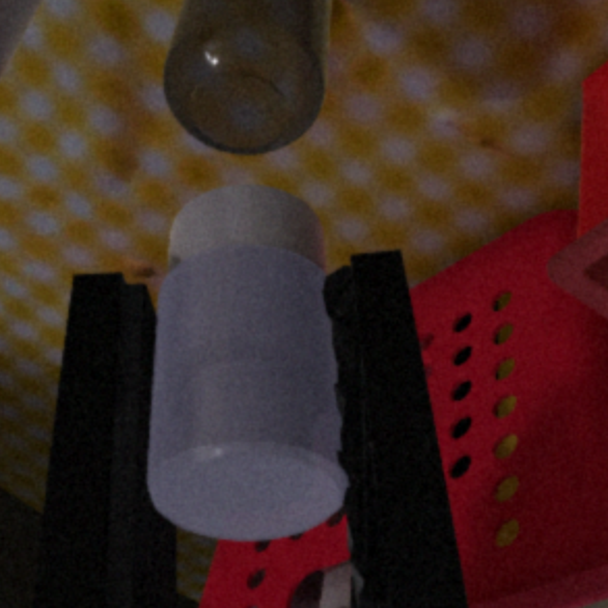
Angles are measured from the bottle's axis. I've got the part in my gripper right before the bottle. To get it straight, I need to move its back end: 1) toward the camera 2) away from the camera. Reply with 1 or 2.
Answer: 2
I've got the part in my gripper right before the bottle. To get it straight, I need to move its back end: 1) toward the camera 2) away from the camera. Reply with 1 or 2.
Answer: 2
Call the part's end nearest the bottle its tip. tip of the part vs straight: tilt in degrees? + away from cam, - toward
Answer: +2°
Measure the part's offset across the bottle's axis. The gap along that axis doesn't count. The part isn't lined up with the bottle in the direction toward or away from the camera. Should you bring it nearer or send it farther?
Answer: Farther
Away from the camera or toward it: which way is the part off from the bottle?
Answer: toward
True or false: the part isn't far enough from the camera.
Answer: True
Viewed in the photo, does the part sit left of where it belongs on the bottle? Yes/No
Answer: No
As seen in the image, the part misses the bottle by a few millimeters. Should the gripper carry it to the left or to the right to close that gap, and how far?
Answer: To the left, 4.8 mm
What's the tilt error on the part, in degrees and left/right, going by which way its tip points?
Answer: 6° left
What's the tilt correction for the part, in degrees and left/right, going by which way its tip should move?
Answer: 6° right
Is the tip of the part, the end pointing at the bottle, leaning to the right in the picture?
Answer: No
